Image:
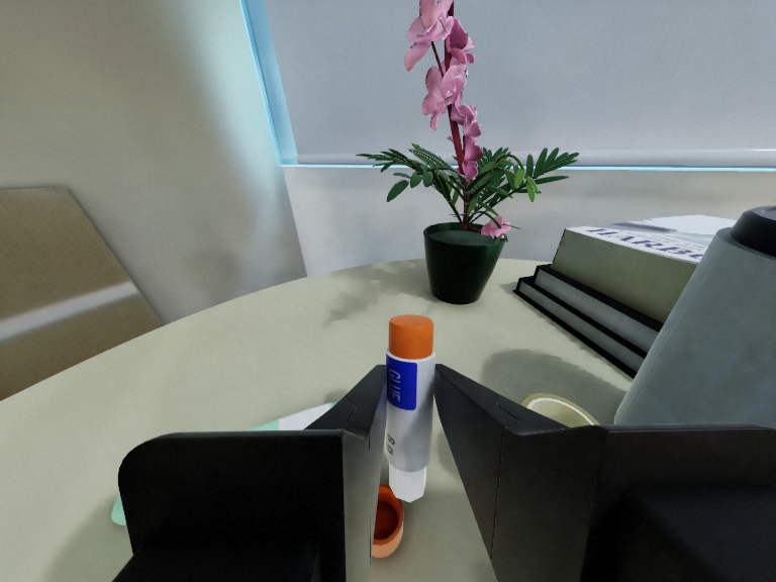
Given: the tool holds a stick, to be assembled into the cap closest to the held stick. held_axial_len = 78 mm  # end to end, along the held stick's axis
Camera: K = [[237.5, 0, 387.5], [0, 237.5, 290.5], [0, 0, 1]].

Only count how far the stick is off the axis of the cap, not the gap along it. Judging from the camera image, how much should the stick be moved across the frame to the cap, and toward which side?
12.5 mm toward the left
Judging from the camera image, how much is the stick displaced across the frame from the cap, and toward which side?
12.5 mm toward the right
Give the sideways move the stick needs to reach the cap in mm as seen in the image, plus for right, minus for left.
-12.5 mm
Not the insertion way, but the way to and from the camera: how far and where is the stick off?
7.8 mm too far from the camera
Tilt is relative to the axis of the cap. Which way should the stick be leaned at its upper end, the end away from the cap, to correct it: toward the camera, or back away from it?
Toward the camera
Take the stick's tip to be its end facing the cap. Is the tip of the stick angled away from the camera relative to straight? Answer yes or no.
no
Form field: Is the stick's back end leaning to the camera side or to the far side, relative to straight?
The back end leans 22° to the far side.
